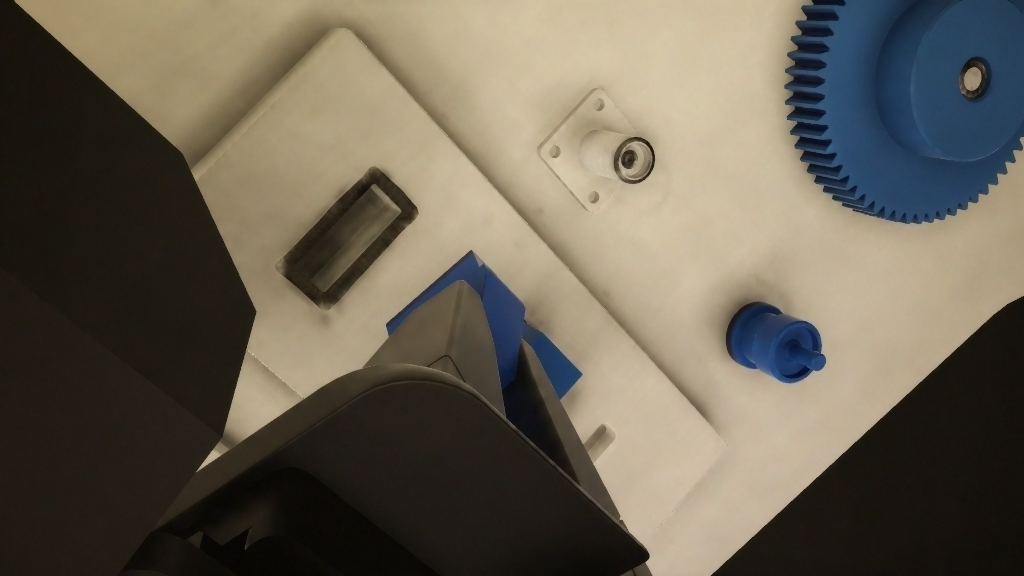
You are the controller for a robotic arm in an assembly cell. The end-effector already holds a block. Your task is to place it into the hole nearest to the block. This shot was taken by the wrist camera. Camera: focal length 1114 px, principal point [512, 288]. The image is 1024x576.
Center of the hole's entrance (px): [349, 238]
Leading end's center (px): [441, 299]
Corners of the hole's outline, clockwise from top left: [374, 181], [404, 212], [325, 294], [293, 265]
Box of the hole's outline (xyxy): [293, 181, 404, 294]
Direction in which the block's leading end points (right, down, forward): [-0.21, -0.43, 0.88]
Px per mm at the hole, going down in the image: 5.8
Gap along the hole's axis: 17.2 mm
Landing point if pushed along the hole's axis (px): [406, 276]
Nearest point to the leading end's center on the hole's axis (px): [380, 258]

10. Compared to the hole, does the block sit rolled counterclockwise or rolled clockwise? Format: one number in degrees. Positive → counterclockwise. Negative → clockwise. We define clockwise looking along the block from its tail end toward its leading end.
1

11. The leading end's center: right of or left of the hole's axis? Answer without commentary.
Right

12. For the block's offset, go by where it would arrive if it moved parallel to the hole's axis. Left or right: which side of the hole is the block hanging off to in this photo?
right

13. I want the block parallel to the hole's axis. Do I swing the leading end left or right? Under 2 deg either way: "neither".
Left

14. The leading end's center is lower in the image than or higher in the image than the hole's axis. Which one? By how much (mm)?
7.6 mm lower

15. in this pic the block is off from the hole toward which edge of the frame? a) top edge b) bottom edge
b

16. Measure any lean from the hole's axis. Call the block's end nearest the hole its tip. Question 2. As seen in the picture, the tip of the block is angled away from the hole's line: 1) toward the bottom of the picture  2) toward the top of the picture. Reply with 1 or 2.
2

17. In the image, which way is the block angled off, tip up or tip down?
Tip up
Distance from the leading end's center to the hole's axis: 12.5 mm
